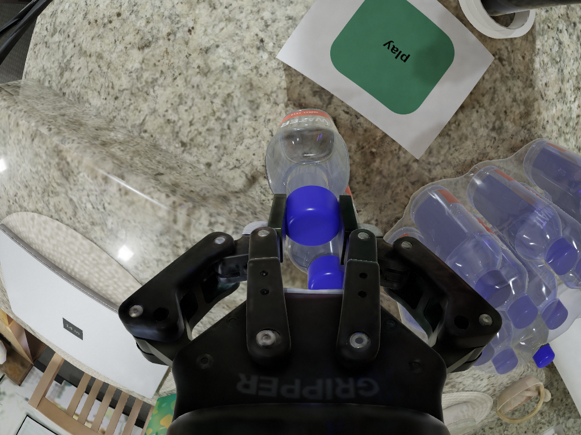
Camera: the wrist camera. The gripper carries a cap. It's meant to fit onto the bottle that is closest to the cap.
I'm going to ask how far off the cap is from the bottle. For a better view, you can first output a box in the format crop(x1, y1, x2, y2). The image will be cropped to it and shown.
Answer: crop(270, 140, 380, 250)
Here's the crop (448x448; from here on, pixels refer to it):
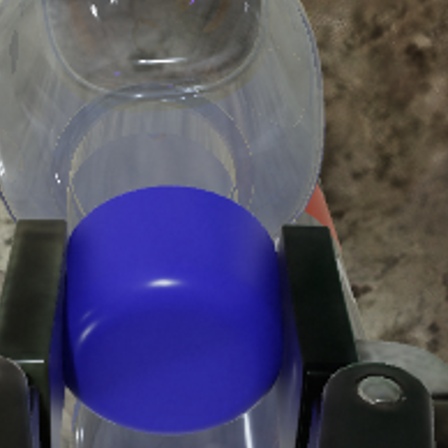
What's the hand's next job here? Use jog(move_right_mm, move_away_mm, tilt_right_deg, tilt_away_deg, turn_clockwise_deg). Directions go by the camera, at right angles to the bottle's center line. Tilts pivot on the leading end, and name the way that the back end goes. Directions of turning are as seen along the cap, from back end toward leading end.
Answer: jog(-2.6, -5.9, 0, -16, 0)
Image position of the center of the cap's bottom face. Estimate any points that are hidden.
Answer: (169, 271)
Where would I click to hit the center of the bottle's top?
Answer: (151, 215)
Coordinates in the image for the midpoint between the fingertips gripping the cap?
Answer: (170, 277)
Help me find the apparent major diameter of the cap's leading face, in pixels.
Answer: 217 px
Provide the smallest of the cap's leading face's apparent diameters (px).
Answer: 164 px
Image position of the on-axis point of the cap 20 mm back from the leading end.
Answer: (169, 372)
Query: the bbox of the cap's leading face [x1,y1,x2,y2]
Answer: [61, 184, 278, 348]
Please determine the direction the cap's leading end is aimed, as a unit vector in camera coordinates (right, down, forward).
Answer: [0.05, -0.69, 0.73]
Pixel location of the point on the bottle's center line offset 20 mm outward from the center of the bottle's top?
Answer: (150, 275)
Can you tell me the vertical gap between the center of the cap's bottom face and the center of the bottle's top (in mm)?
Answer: 6.5 mm
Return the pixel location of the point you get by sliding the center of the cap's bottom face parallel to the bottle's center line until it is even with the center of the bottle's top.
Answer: (169, 251)
